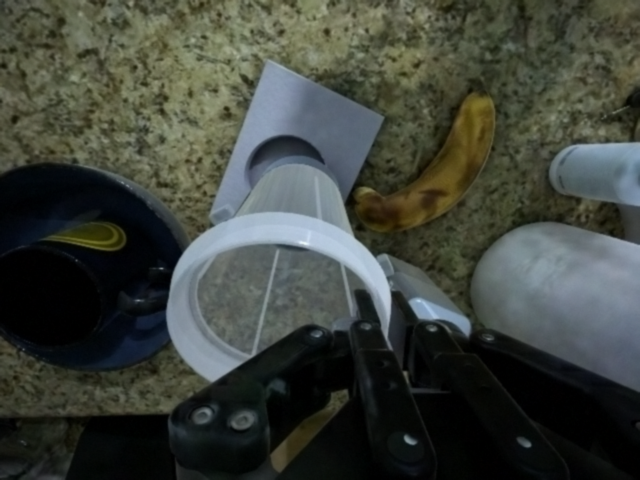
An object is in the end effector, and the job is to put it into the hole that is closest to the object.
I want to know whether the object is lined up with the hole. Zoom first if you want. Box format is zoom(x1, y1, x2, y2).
zoom(150, 70, 470, 390)
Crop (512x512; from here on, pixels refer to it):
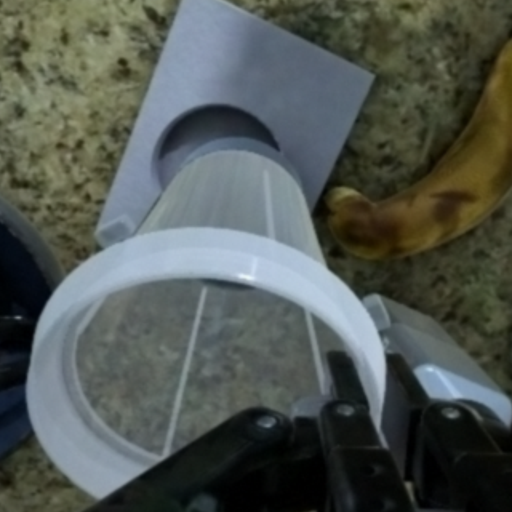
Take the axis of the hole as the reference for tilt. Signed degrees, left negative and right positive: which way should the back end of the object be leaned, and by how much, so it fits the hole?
+2°
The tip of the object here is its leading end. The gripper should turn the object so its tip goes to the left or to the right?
So the tip goes to the left.
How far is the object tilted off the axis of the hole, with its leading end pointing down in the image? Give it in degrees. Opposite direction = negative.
-16
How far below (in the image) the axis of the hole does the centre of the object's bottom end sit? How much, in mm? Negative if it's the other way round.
13.2
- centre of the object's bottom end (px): (237, 201)
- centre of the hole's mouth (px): (218, 174)
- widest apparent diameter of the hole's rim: 138 px
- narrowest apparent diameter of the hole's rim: 134 px
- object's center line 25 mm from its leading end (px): (235, 220)
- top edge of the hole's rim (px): (216, 103)
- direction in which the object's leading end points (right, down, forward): [0.00, -0.50, 0.87]
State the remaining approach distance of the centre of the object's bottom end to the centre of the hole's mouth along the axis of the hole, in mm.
Can't tell exactly when looking along the axis: about 7 to 39 mm. A side view would help.
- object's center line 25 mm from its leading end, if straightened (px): (236, 207)
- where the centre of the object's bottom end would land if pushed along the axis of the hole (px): (238, 197)
